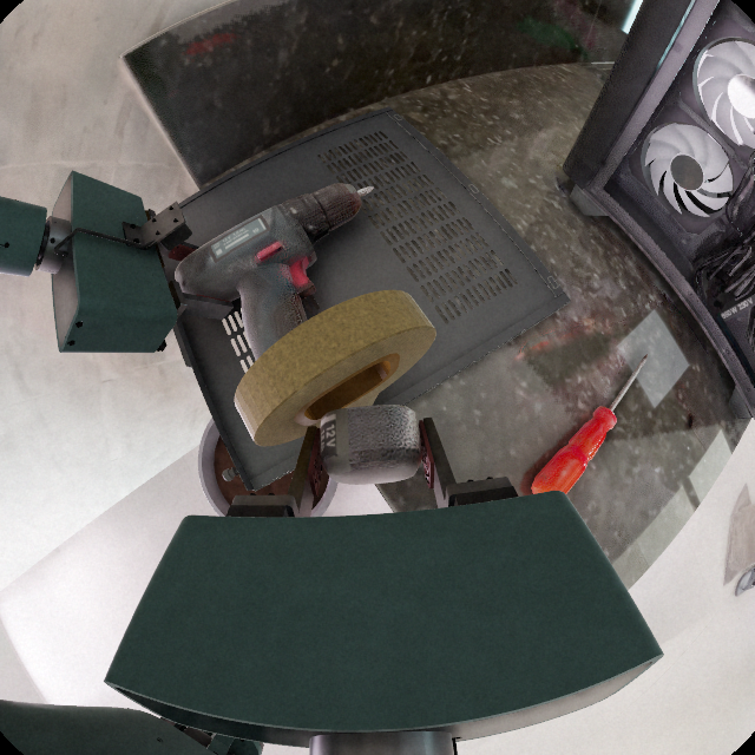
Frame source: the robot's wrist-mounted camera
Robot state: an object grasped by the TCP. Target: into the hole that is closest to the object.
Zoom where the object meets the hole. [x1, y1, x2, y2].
[240, 290, 450, 500]
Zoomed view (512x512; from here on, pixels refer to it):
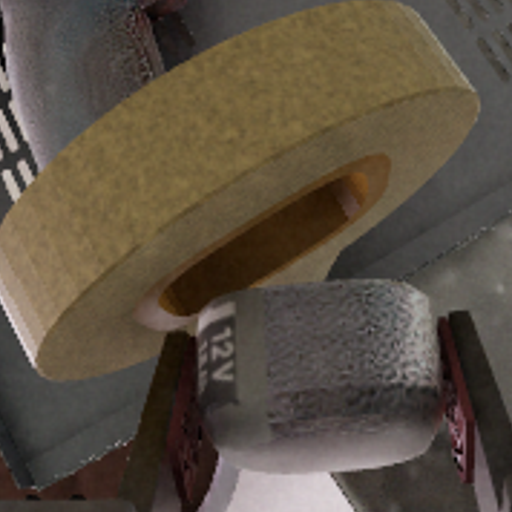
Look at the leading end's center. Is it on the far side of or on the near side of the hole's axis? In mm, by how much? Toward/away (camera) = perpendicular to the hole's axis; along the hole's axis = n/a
Hard to tell from this view: probably between 4 mm to the near side and 9 mm to the far side. I'd look again from closer, or from another side.
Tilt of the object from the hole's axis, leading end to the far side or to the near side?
Far side
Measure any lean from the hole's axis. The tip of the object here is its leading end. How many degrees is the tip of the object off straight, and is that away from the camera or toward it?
19°, away from the camera
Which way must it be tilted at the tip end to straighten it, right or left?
left
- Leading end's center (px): [317, 325]
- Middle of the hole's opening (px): [267, 249]
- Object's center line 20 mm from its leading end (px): [322, 408]
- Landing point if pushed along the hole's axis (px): [268, 249]
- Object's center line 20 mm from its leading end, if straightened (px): [363, 398]
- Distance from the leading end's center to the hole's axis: 0 mm
